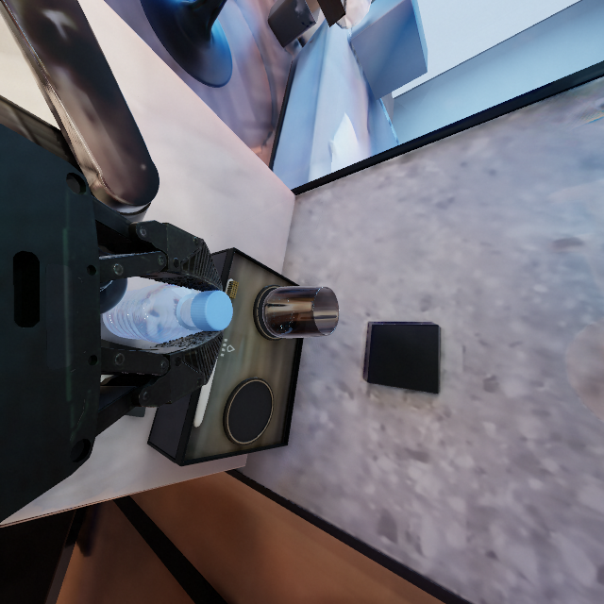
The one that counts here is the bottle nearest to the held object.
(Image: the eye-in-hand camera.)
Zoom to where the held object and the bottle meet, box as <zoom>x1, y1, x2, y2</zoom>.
<zoom>120, 260, 220, 360</zoom>
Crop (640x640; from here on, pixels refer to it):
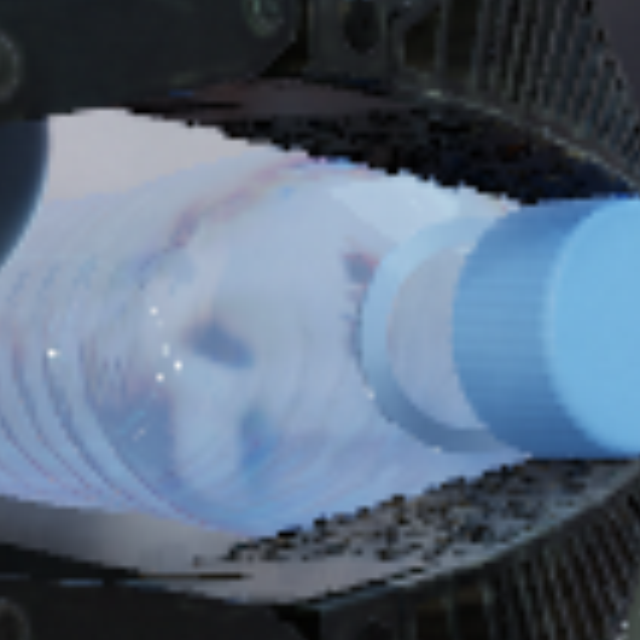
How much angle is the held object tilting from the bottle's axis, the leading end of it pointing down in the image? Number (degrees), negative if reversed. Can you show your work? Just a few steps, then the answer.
Leading end at [550, 329]
10 mm back along its center line: [617, 327]
If it were straight, that would be at [599, 327]
The difference has a component of 0.0 px up in the image
At about 8.61 px/mm, that's 0.0 / 8.61 = 0.0 mm
Its back end leans asin(0.0 / 10) = 0° that way
So: 0
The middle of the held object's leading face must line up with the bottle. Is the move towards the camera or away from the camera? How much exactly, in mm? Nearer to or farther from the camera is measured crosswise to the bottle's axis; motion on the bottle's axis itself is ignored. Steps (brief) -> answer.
Leading end at [550, 329], bottle at [519, 333]
Gap along the axis ≈ 21.6 mm
Pushed straight on, it lands at [455, 334]
Its miss has a component of 64.0 px towards the camera
Scale that way ≈ 7.27 px/mm
Offset = 64.0 / 7.27 = 8.8 mm
So: 8.8 mm away
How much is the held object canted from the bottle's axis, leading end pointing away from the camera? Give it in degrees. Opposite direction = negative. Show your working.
Leading end at [550, 329]
10 mm back along its center line: [617, 327]
If it were straight, that would be at [599, 327]
The difference has a component of 19.1 px away from the camera
At about 7.6 px/mm, that's 19.1 / 7.6 = 2.5 mm
Its back end leans asin(2.5 / 10) = 14° that way, so its leading end points towards the camera
So: -14
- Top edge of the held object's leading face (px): [546, 202]
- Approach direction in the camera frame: [-0.79, 0.05, 0.61]
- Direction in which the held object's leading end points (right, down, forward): [-0.92, 0.05, 0.39]
